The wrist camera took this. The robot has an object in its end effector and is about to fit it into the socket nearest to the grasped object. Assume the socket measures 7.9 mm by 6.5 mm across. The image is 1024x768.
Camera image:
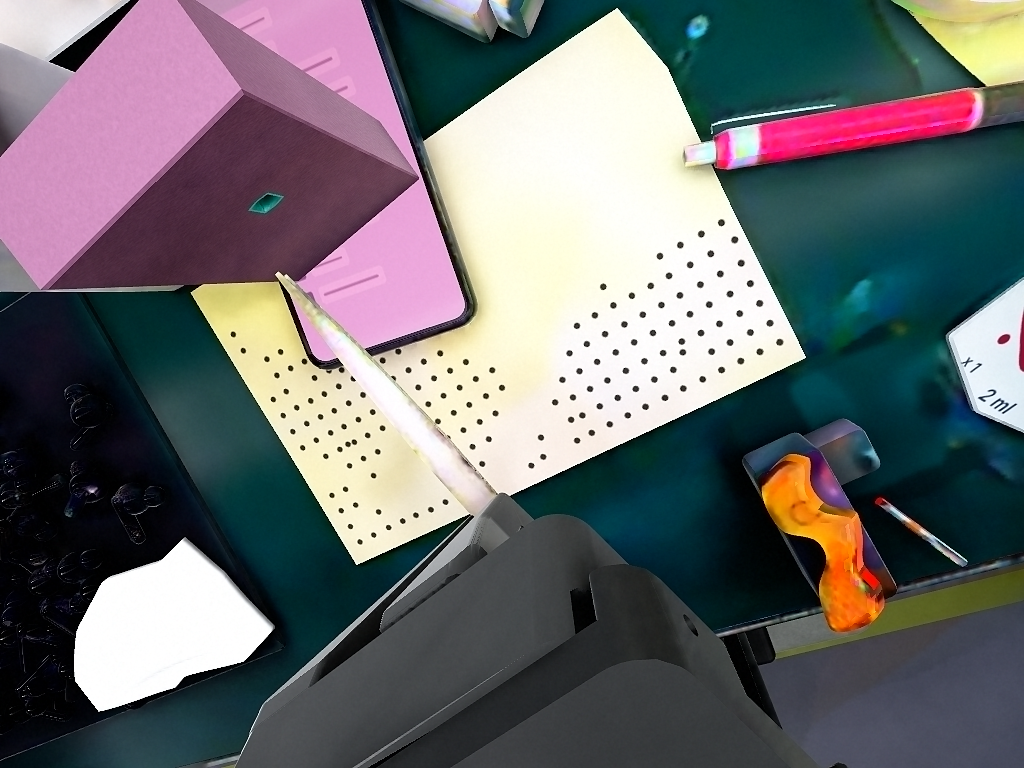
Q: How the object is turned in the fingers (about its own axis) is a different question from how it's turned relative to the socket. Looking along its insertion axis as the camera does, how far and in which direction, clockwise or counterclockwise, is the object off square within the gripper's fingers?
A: It's 12° clockwise off square in the fingers.
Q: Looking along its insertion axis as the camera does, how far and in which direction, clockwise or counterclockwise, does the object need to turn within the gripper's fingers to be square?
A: It needs to turn 12° counterclockwise in the fingers.
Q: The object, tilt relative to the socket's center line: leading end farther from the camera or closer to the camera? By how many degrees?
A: farther, 1°
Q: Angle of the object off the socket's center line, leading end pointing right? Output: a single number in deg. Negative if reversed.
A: -5
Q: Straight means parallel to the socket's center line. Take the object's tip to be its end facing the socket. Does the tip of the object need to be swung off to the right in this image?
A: Yes.
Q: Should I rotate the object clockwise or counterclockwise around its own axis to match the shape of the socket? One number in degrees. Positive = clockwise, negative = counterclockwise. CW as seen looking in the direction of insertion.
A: -12
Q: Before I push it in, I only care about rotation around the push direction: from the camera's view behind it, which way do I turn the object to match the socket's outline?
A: Counterclockwise
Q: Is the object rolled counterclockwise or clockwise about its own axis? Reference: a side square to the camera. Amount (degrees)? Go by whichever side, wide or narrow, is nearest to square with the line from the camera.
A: counterclockwise, 12°
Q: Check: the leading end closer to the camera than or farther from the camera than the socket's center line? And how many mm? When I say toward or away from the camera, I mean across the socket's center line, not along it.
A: farther, 3.3 mm
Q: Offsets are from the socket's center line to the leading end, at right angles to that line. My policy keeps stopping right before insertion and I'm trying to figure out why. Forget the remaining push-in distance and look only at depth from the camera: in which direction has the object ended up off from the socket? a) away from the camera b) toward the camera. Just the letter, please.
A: a
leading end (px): (280, 274)
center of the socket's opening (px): (266, 203)
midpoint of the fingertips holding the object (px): (501, 518)
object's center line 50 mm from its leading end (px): (399, 408)
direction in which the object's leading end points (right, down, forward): [-0.65, -0.76, -0.06]
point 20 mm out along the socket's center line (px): (310, 263)
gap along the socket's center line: 17.2 mm
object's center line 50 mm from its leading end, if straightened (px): (387, 417)
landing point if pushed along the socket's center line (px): (243, 223)
